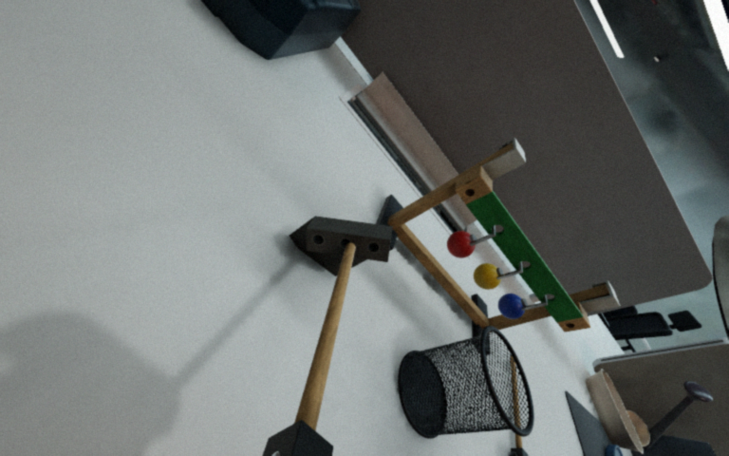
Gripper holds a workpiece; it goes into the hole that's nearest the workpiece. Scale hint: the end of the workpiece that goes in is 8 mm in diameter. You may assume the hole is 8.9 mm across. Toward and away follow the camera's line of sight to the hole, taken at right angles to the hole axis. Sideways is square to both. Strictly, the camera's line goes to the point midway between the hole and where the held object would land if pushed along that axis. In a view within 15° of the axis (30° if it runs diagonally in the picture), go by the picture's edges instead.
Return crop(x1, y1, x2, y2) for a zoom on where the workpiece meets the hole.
crop(320, 180, 420, 280)
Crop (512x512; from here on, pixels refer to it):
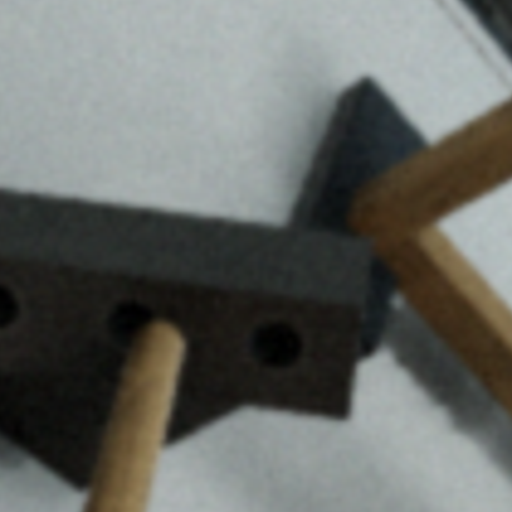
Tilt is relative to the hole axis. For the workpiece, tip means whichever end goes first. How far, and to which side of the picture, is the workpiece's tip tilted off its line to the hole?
3° to the left
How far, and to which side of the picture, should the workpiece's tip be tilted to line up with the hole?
3° to the right
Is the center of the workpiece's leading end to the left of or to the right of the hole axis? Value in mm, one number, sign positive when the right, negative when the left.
4.9
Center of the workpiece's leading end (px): x=159, y=341
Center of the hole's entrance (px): x=132, y=325
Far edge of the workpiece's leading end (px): x=150, y=362
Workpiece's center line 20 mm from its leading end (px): x=144, y=398
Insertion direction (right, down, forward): [0.14, -0.42, 0.90]
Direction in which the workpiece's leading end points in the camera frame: [0.07, -0.37, 0.93]
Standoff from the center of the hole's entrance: 3.6 mm
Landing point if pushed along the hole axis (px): x=163, y=330
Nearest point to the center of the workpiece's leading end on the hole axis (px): x=127, y=335
